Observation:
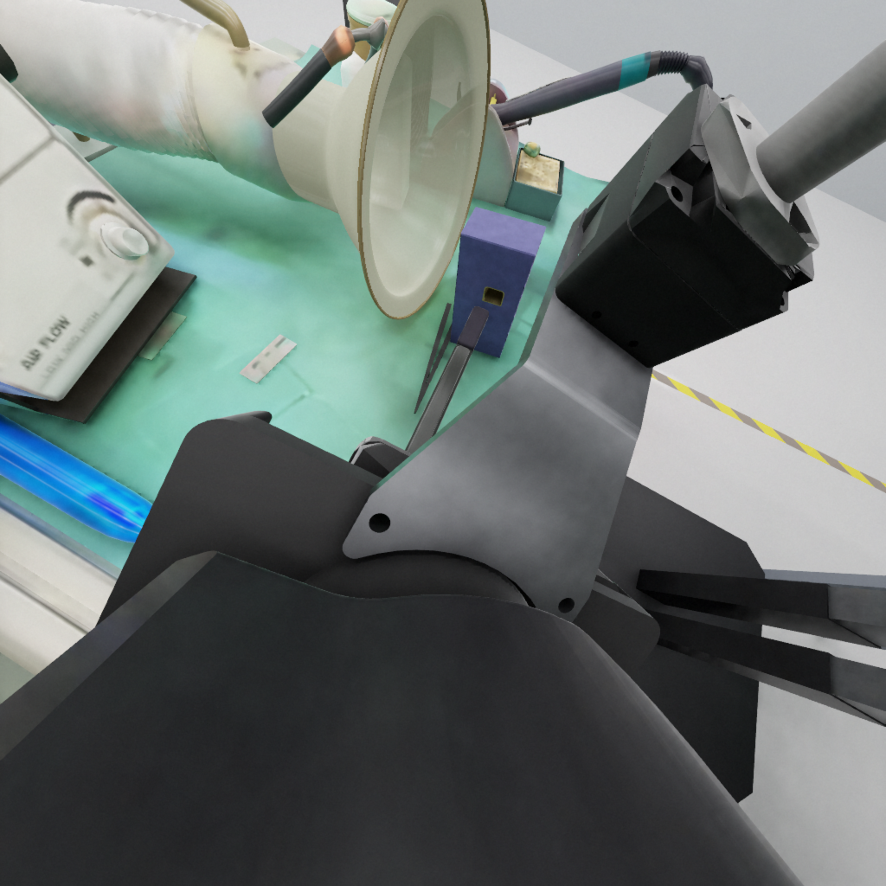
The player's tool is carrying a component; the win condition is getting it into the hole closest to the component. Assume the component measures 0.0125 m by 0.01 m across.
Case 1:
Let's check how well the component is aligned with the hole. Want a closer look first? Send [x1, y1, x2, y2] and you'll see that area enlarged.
[410, 240, 540, 370]
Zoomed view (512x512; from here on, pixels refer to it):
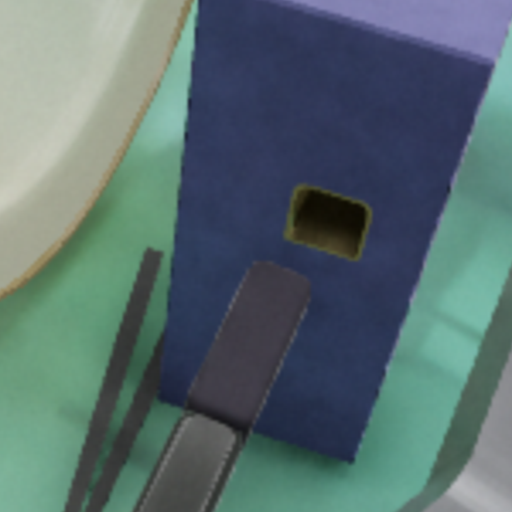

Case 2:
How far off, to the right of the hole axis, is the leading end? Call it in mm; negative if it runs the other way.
-3.5

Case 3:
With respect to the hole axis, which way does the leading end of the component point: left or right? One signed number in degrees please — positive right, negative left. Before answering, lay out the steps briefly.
Leading end at (280, 284)
50 mm back along its center line: (187, 482)
If it were straight, that would be at (191, 486)
The difference has a component of 4.9 px left
At about 5.89 px/mm, that's 4.9 / 5.89 = 0.8 mm
Its rear end leans asin(0.8 / 50) = 1° that way, so its leading end points right
So: 1

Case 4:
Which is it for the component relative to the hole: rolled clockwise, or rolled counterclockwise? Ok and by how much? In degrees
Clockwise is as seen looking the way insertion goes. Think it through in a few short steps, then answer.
Across its leading end, its midline runs from (251, 272) to (308, 297)
Matched to the hole, that would run from (251, 275) to (309, 294)
So it's rolled about 7° clockwise
So: clockwise, 7 deg

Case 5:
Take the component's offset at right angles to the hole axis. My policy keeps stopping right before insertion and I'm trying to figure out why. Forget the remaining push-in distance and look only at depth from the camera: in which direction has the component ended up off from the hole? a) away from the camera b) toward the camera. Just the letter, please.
b

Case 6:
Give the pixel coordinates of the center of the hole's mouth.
(327, 222)

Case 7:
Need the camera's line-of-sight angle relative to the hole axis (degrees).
40 deg

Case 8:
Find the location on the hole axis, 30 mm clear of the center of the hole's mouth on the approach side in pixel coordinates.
(281, 328)

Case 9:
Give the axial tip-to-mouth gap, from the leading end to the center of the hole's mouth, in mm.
24.3 mm

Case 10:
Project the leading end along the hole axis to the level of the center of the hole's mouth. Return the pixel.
(318, 199)
